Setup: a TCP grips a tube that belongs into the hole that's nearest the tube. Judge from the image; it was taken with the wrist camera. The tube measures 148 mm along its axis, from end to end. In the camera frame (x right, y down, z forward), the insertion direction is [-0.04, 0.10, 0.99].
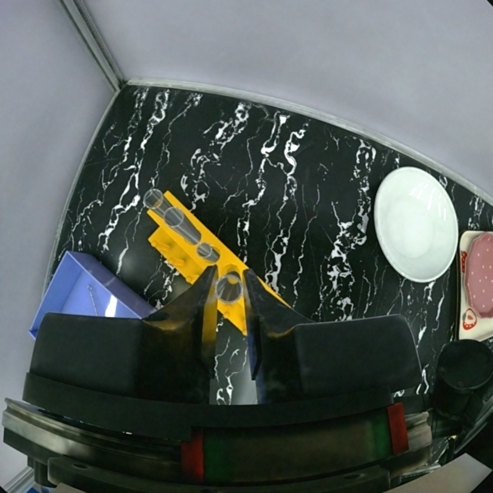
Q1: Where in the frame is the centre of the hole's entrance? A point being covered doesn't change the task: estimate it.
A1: (230, 272)

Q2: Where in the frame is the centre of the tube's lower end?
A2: (233, 277)

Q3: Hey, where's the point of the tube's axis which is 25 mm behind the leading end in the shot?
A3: (233, 278)

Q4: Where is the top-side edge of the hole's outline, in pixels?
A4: (230, 263)

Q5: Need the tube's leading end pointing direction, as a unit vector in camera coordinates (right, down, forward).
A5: [-0.03, 0.08, 1.00]

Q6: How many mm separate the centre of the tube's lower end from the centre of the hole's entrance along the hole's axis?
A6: Hard to tell when looking along the axis: probably 2 to 33 mm. A side view would settle it.

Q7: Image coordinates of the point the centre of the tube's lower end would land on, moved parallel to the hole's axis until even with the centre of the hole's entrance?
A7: (233, 277)

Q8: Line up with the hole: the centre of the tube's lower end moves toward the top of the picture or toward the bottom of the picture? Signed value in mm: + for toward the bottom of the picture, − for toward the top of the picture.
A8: -5.3

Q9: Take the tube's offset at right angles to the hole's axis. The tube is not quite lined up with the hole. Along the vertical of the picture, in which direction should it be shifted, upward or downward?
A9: Upward
